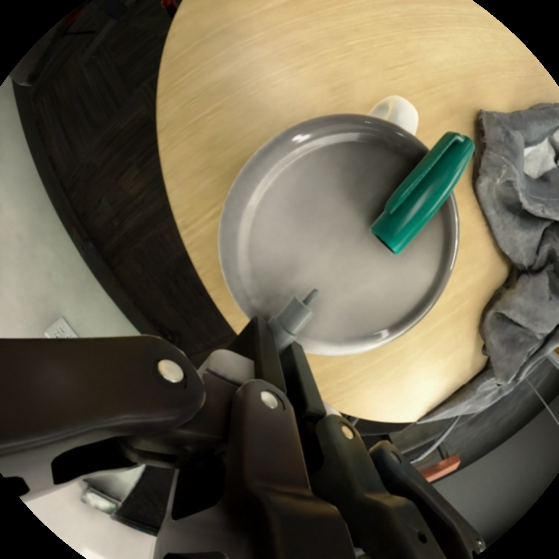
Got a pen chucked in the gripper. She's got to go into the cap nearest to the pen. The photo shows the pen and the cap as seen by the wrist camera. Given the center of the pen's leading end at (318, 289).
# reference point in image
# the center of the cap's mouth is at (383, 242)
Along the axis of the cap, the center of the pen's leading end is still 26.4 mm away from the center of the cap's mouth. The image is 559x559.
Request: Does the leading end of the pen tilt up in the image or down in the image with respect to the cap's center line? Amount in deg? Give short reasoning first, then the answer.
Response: Leading end at (318, 289)
20 mm back along its center line: (280, 332)
If it were straight, that would be at (280, 327)
The difference has a component of 3.8 px down in the image
At about 2.76 px/mm, that's 3.8 / 2.76 = 1.4 mm
Its back end leans asin(1.4 / 20) = 4° that way, so its leading end points up in the image
Answer: up, 4°

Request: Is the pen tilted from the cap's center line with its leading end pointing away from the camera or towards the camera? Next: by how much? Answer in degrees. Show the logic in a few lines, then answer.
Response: If it were straight, the pen would be seen about 105° from end-on
It's seen about 94° from end-on
Its back end leans 105 - 94 = 11° towards the camera, so its leading end points away from the camera
Answer: away, 11°

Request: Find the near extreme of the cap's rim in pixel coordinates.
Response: (384, 241)

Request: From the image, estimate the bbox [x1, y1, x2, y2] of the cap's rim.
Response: [370, 230, 395, 253]

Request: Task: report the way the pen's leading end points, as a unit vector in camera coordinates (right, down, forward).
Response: [0.63, -0.76, -0.15]

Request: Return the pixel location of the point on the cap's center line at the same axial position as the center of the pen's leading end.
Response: (328, 299)

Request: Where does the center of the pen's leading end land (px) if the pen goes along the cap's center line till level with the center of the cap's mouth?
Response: (372, 231)
